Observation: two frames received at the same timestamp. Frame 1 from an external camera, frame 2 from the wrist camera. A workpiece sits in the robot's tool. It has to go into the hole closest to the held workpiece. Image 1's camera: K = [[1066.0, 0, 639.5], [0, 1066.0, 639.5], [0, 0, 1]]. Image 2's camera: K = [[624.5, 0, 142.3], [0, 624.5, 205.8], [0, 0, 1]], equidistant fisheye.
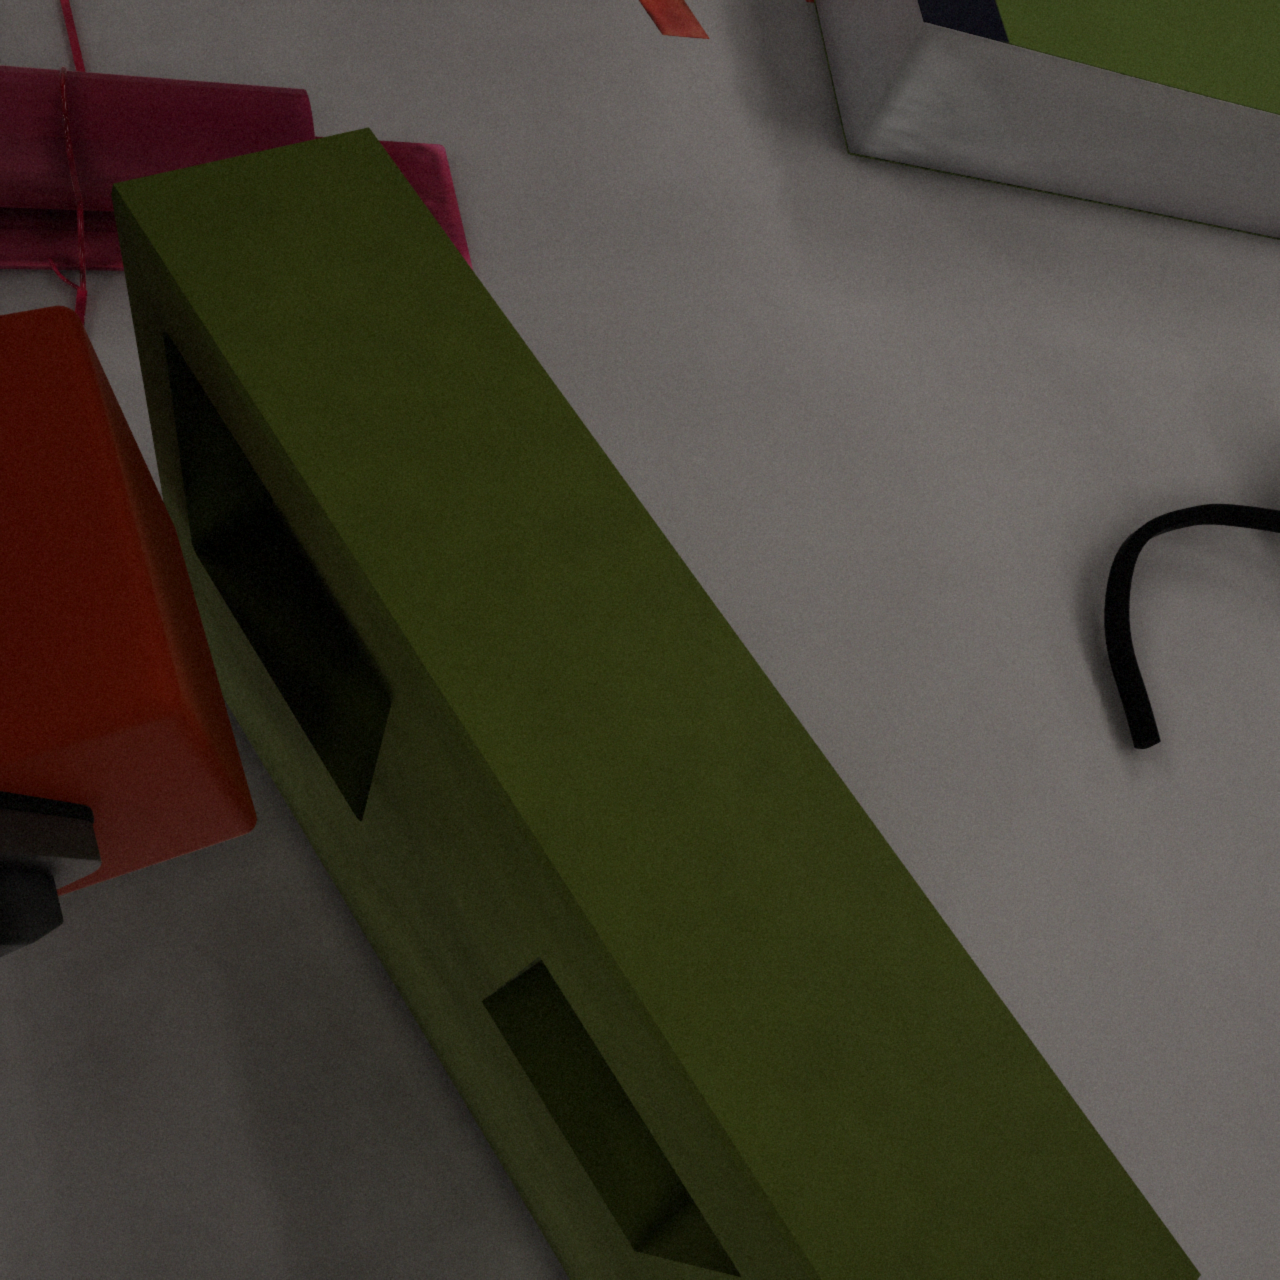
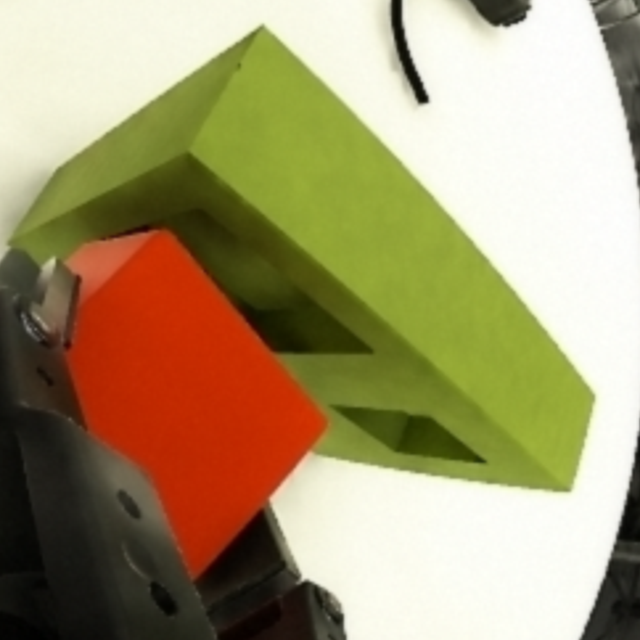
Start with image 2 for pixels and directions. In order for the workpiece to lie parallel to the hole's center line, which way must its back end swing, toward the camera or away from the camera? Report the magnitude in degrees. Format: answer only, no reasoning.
Toward, 1 degree
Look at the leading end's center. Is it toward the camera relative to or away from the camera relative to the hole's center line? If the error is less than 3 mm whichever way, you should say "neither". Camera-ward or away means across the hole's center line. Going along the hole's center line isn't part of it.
Toward
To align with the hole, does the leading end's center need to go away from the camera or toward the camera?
Away
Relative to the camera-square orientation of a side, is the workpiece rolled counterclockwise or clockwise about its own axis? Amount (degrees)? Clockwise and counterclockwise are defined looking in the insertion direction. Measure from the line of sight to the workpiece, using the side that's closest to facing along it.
Clockwise, 21 degrees
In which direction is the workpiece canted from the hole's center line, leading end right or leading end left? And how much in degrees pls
Right, 15 degrees
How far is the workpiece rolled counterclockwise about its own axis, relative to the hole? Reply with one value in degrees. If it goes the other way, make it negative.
+2
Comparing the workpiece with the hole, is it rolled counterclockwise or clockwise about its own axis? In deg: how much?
Counterclockwise, 2 degrees
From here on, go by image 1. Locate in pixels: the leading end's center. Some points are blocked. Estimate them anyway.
[177, 593]
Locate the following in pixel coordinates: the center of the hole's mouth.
[273, 605]
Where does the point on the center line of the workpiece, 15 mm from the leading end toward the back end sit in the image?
[44, 628]
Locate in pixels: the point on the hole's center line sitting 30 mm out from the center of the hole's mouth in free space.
[30, 711]
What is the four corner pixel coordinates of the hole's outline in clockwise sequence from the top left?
[161, 323], [394, 690], [361, 825], [192, 548]
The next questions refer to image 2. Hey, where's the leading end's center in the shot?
[197, 323]
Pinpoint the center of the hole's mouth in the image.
[223, 296]
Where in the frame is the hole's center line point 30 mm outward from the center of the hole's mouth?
[159, 417]
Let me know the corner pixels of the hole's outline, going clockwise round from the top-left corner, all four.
[88, 243], [199, 206], [378, 354], [237, 352]
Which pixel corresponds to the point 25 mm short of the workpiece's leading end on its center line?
[112, 411]
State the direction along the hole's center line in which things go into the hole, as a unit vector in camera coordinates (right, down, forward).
[0.47, -0.78, 0.40]
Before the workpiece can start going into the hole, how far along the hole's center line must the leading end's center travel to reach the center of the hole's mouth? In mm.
10 mm
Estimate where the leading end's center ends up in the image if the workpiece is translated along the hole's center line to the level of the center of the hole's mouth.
[219, 283]
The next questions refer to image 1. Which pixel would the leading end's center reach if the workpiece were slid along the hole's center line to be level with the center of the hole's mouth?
[255, 561]
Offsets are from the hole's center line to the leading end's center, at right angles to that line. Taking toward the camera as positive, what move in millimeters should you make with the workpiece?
-2 mm
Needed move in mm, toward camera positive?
-2 mm
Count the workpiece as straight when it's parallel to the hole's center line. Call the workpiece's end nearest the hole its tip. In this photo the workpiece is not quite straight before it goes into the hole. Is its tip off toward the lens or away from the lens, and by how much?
Toward the lens, 13°
